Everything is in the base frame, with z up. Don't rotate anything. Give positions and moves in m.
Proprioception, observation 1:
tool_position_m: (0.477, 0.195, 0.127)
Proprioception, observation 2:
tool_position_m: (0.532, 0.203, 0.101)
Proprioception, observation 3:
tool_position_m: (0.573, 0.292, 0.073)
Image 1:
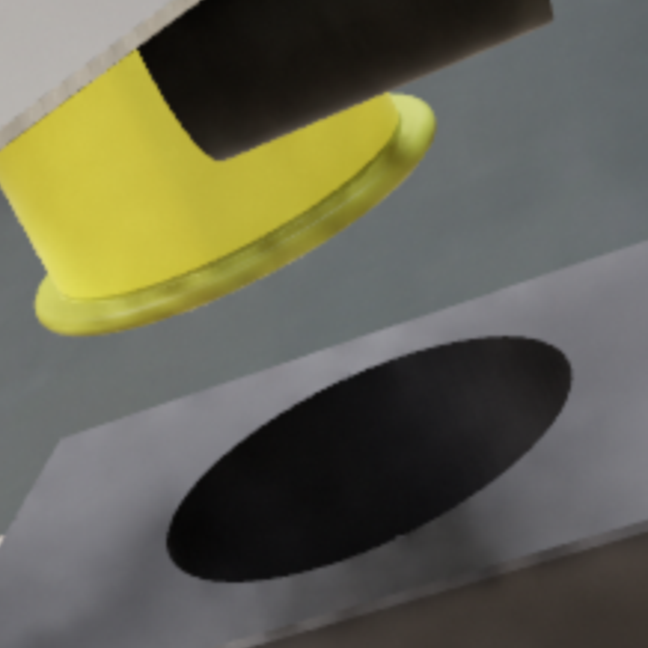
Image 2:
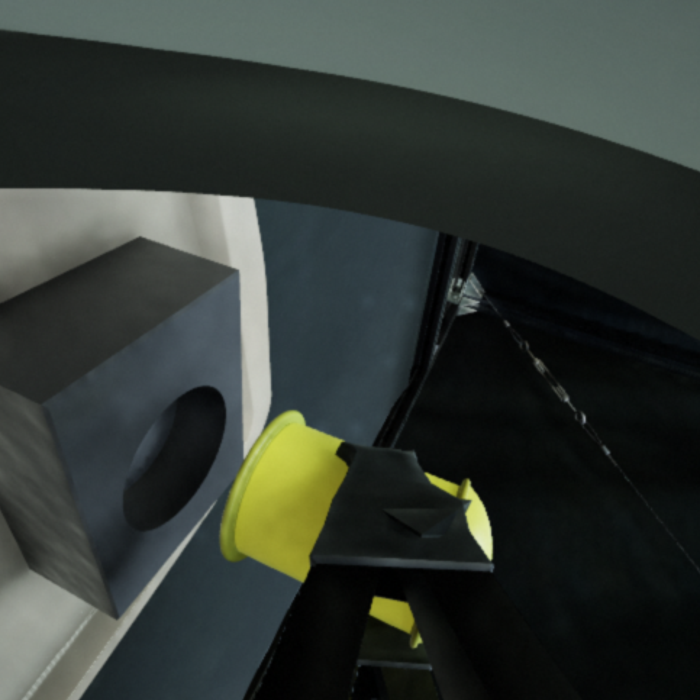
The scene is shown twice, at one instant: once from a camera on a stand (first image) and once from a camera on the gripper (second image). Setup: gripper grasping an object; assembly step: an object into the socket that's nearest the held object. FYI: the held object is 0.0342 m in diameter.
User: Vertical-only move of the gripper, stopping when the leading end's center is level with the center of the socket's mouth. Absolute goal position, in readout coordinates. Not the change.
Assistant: (0.573, 0.292, 0.052)
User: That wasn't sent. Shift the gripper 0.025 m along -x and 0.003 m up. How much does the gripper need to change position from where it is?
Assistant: (-0.025, 0.000, 0.003)
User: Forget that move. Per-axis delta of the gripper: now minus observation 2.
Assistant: (0.041, 0.089, -0.028)
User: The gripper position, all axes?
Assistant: (0.573, 0.292, 0.073)
